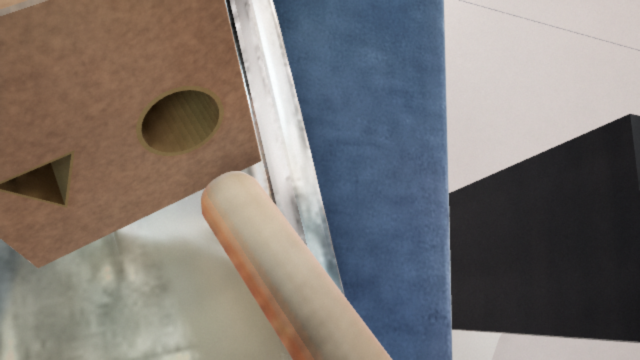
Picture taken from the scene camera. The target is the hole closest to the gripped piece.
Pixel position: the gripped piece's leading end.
[222, 186]
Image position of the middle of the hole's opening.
[181, 122]
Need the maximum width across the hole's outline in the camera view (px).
81 px
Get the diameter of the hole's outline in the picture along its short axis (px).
57 px
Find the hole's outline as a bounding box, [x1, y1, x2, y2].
[141, 90, 219, 152]
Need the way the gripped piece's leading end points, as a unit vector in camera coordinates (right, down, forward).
[-0.56, -0.65, 0.52]
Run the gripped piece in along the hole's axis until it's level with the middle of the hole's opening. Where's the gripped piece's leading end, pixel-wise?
[187, 126]
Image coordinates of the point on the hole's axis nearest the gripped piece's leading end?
[216, 183]
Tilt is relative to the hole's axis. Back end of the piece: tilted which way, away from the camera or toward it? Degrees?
Toward the camera, 2°
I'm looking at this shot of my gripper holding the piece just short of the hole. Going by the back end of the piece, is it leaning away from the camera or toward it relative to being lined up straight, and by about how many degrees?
Toward the camera, 2°
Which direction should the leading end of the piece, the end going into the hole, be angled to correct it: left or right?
right
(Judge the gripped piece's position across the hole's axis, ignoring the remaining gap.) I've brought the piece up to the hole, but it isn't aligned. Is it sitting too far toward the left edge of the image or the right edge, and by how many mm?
The right edge, 1 mm
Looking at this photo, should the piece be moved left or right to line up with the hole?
It should be moved left.
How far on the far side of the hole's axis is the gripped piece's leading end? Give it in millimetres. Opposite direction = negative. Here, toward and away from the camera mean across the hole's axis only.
2
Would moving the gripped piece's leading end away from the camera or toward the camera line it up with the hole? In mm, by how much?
toward, 2 mm
